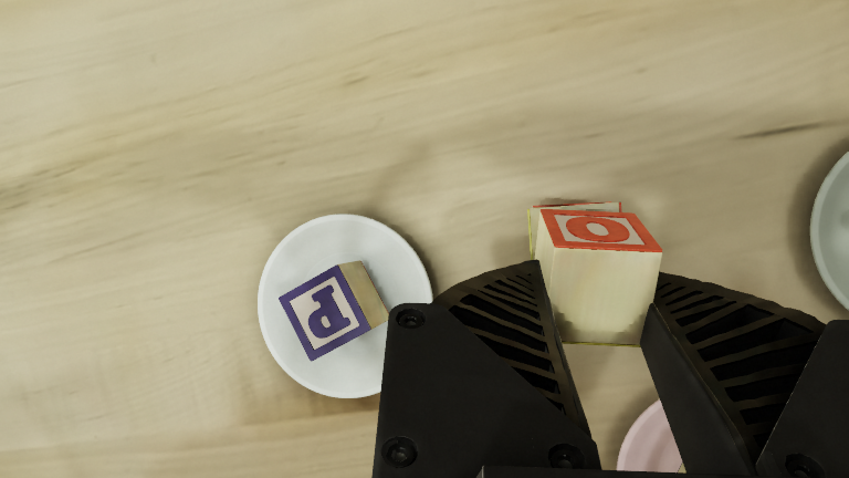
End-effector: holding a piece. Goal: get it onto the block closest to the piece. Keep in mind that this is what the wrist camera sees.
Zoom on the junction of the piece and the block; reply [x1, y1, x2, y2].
[520, 150, 710, 340]
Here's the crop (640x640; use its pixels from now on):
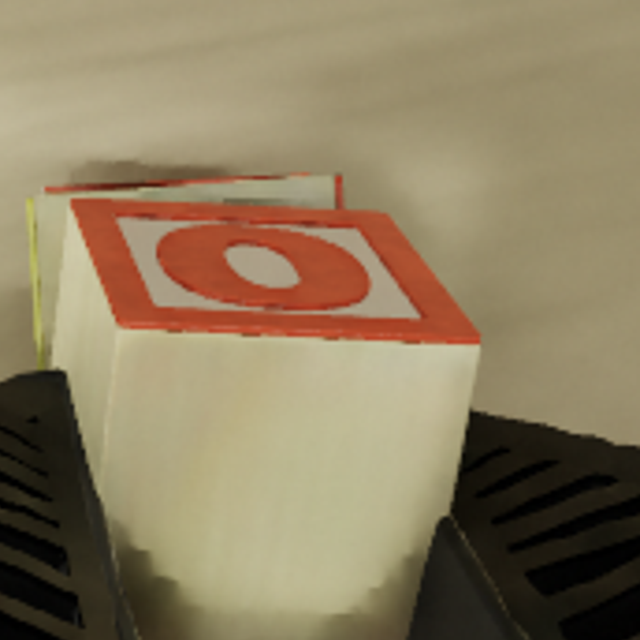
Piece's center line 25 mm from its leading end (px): (264, 477)
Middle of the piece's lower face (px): (206, 355)
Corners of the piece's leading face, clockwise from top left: (69, 196), (387, 211), (336, 506), (35, 491)
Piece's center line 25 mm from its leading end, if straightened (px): (211, 370)
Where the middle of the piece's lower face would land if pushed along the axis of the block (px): (205, 351)

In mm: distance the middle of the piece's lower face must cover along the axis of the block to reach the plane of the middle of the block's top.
Hard to tell from nearly end-on: about 0 to 14 mm. A side view would help.

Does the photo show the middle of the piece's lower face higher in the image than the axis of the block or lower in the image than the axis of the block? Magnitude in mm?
Lower, 1.7 mm

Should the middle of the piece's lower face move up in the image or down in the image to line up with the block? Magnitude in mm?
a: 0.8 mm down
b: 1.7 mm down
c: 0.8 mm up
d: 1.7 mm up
d

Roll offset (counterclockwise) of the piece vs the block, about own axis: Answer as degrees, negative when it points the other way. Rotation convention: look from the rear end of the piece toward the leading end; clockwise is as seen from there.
-9

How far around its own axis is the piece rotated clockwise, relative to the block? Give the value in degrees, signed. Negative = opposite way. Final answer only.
+9

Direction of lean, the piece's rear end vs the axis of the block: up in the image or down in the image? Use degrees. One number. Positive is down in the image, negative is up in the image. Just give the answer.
+21

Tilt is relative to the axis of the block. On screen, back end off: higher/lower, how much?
Lower, 21°
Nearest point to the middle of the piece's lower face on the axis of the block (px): (193, 337)

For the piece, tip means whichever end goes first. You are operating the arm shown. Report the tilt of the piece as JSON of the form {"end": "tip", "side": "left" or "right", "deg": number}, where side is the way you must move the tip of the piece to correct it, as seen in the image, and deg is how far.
{"end": "tip", "side": "right", "deg": 10}
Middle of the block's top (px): (192, 333)
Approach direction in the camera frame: [0.21, -0.03, 0.98]
